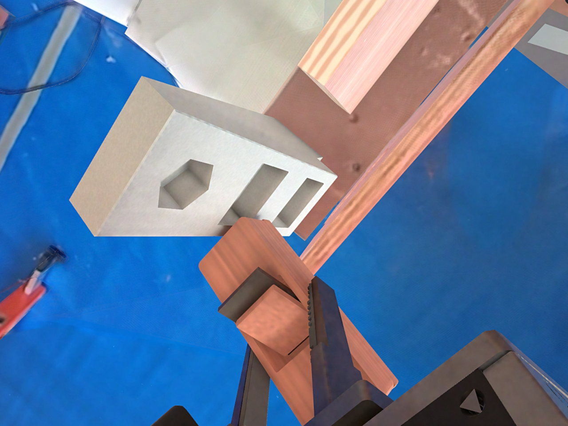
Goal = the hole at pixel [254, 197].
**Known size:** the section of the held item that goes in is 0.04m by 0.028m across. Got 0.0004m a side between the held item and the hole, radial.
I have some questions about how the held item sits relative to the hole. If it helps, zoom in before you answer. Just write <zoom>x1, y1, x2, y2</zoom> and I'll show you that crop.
<zoom>100, 90, 390, 380</zoom>
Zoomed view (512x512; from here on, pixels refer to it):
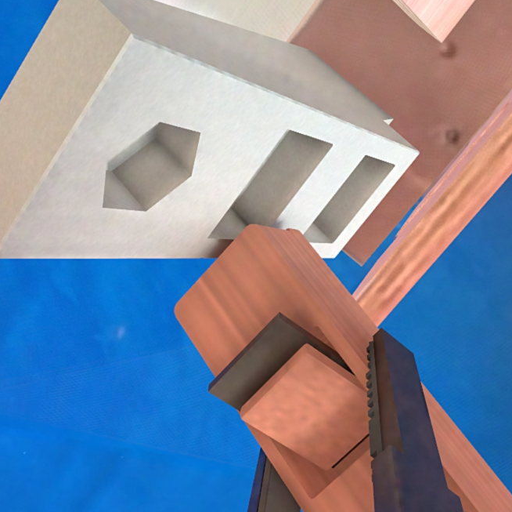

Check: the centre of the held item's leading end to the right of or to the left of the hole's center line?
Left

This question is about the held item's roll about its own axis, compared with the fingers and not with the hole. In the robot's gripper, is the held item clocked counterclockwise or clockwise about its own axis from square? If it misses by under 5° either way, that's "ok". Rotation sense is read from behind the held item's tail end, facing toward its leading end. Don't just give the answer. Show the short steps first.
Across its leading end, its midline runs from (199, 309) to (277, 224)
Square in the fingers, that would run from (199, 309) to (276, 224)
So it's rolled about 1° clockwise
Answer: ok

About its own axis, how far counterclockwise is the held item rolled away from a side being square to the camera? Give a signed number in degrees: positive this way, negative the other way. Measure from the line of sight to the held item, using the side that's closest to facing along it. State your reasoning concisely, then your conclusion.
Across its leading end, its midline runs from (199, 309) to (277, 224)
Square to the camera, that would run from (185, 305) to (287, 231)
So it's rolled about 26° counterclockwise
Answer: 26

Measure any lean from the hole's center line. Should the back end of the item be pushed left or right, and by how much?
Right, 5°

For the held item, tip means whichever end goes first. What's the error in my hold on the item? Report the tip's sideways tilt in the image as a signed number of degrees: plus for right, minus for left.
5°

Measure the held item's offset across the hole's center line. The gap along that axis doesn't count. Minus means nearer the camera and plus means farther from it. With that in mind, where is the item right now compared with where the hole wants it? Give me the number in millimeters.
+15.4 mm

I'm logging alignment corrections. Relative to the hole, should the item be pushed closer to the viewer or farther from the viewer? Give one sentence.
It should be pushed closer to the viewer.

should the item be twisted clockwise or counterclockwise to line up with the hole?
counterclockwise

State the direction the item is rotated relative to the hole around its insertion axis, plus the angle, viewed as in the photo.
clockwise, 3°
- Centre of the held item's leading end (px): (237, 267)
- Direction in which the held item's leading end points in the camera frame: [-0.59, -0.70, 0.40]
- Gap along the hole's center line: 4.1 mm
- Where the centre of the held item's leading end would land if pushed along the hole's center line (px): (229, 259)
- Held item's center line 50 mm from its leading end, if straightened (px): (340, 383)
